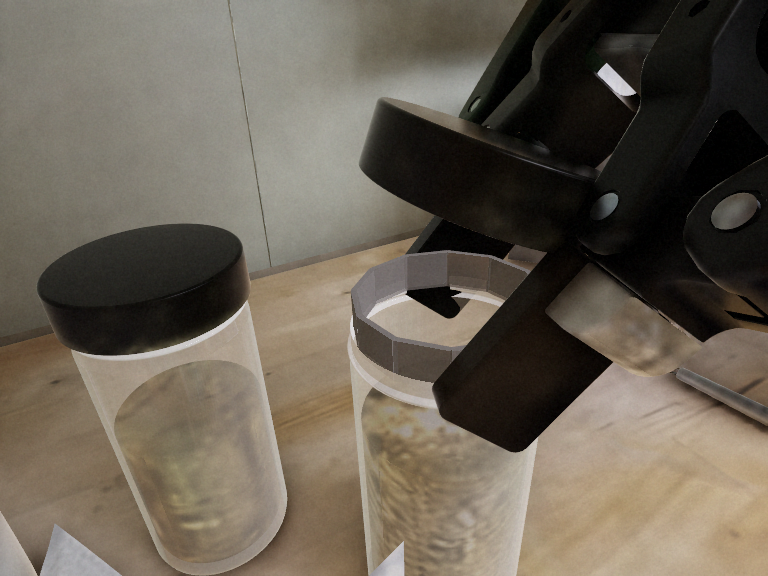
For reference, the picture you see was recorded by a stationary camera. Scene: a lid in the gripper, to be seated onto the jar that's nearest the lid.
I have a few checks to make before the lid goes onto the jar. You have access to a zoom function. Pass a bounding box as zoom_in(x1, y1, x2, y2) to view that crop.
zoom_in(280, 60, 680, 460)
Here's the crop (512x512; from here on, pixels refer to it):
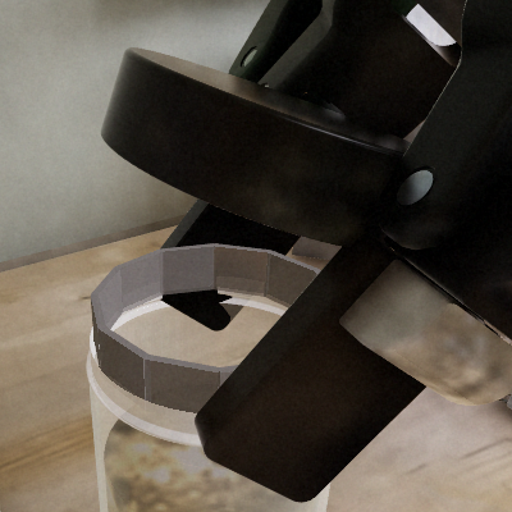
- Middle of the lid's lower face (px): [250, 181]
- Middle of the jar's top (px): [216, 295]
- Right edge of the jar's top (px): [348, 302]
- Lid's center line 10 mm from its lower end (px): [274, 120]
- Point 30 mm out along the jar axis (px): [223, 123]
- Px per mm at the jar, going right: 5.8
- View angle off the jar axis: 60°
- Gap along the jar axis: 20.2 mm
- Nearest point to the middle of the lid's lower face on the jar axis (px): [221, 185]
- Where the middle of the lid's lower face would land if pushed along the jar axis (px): [243, 290]
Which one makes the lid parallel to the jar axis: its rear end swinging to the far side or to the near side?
Near side
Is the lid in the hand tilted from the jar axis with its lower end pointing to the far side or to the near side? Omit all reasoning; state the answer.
Near side
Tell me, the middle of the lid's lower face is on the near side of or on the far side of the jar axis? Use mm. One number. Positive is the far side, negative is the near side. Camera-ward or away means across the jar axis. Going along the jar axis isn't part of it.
2.2
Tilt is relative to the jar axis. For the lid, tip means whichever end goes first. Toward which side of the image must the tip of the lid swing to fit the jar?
Right
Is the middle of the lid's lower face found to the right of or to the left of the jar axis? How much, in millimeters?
Right, 4.6 mm
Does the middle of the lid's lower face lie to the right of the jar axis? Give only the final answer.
Yes
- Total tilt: 20°
